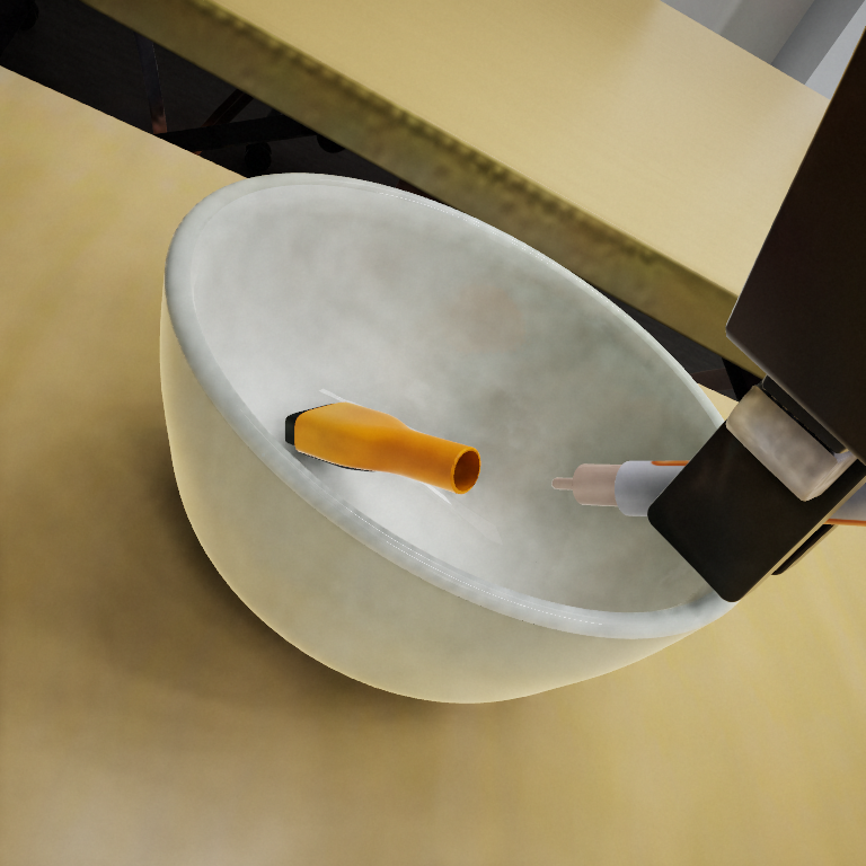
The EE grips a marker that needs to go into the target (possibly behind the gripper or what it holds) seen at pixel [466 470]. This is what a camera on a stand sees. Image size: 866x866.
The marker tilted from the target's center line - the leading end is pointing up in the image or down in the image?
down

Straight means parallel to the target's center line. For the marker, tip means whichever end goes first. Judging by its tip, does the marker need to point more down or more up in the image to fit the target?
up

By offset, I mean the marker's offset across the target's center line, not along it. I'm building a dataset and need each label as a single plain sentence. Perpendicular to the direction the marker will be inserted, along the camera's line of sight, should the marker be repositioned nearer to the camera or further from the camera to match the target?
It should be repositioned nearer to the camera.

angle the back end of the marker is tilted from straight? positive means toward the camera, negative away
+6°

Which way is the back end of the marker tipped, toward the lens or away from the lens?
Toward the lens

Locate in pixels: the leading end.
[552, 483]

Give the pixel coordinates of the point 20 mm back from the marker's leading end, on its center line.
[640, 485]

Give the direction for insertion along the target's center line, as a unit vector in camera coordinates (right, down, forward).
[-0.76, -0.22, 0.61]

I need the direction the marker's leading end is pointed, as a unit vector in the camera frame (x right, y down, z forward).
[-0.74, 0.01, 0.67]

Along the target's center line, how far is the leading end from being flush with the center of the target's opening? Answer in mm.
20.1 mm

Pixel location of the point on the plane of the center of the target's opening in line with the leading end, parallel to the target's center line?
[473, 459]
